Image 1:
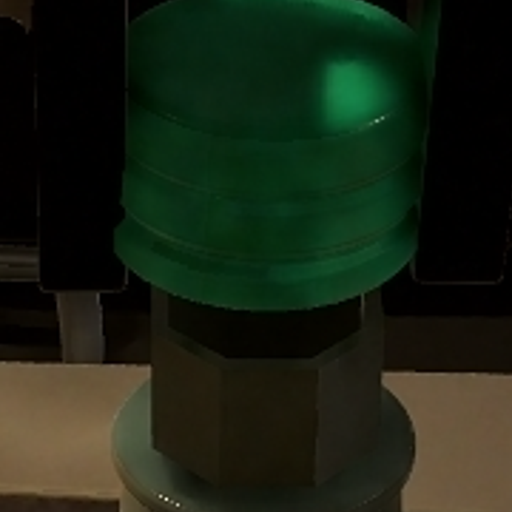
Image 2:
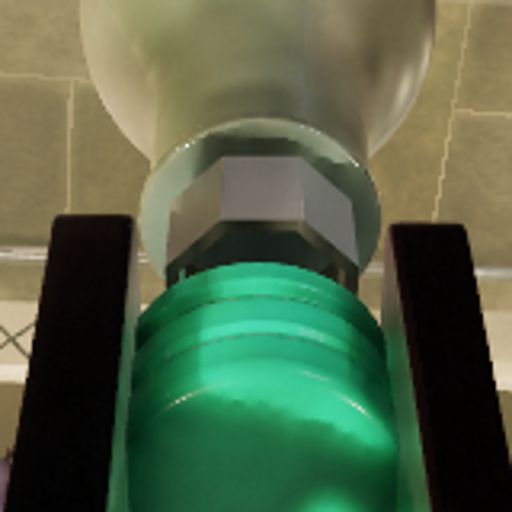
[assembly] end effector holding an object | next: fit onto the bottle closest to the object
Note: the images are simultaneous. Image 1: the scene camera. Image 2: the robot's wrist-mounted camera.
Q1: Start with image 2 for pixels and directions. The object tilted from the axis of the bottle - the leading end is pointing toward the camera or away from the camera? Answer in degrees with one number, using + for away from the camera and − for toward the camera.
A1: -1
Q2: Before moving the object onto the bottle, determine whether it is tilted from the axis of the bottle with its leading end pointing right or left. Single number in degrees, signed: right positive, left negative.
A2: -1
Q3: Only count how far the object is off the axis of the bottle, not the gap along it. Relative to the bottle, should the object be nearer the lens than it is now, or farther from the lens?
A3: Nearer
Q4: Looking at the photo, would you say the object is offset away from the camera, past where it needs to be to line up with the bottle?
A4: Yes
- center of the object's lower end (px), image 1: (260, 224)
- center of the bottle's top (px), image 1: (265, 304)
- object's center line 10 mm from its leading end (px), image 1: (266, 116)
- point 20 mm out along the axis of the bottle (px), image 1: (271, 91)
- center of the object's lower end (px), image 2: (255, 371)
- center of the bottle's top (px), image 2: (261, 301)
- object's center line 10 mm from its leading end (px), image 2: (257, 445)
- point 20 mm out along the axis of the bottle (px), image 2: (262, 439)
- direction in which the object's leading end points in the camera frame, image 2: [-0.05, -0.47, 0.88]
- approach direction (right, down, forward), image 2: [-0.03, -0.46, 0.89]
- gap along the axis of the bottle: 9 mm
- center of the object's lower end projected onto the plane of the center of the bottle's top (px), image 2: (254, 314)
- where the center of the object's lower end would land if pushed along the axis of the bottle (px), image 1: (258, 315)
